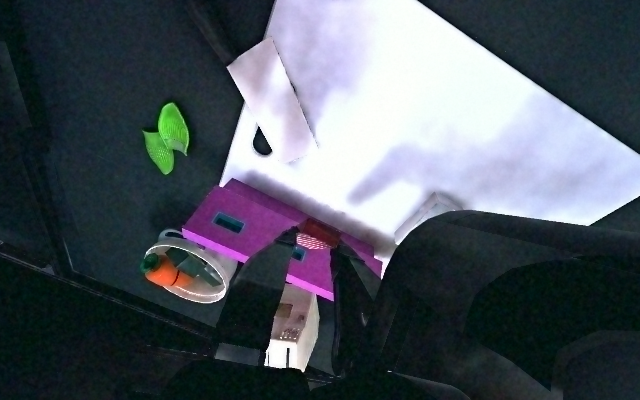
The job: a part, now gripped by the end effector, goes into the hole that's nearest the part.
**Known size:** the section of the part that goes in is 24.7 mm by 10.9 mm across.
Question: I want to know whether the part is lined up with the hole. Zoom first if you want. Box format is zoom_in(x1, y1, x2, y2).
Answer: zoom_in(230, 150, 350, 270)
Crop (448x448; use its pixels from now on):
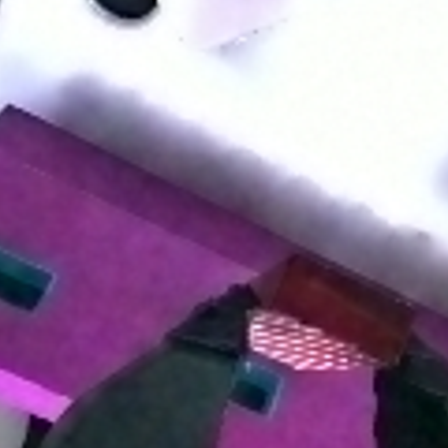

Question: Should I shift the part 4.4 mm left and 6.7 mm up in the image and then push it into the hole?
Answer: No. That move goes the wrong way. Tilt the part's tail end 5° right and 21° up in the image, pivoting on its leading end. Shift the part 4.4 mm left and 6.7 mm down in the image. Then push it straight in.

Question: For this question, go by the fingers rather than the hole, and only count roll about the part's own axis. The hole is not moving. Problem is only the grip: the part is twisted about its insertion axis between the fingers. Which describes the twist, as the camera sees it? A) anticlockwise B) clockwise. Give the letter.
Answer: B

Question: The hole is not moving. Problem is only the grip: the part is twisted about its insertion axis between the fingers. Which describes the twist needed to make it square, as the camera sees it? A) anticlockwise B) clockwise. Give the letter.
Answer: A

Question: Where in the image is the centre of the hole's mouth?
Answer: [229, 377]

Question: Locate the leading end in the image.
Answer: [266, 330]

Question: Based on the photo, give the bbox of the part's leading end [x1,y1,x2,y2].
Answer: [212, 290, 317, 370]

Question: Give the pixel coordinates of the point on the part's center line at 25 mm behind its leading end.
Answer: [286, 325]

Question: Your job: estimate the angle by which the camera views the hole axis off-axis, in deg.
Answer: 26

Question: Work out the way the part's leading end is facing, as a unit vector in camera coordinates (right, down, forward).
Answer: [-0.26, 0.20, 0.95]

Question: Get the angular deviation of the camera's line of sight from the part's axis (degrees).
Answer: 11

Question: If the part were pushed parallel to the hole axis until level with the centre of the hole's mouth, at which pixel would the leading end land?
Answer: [247, 355]
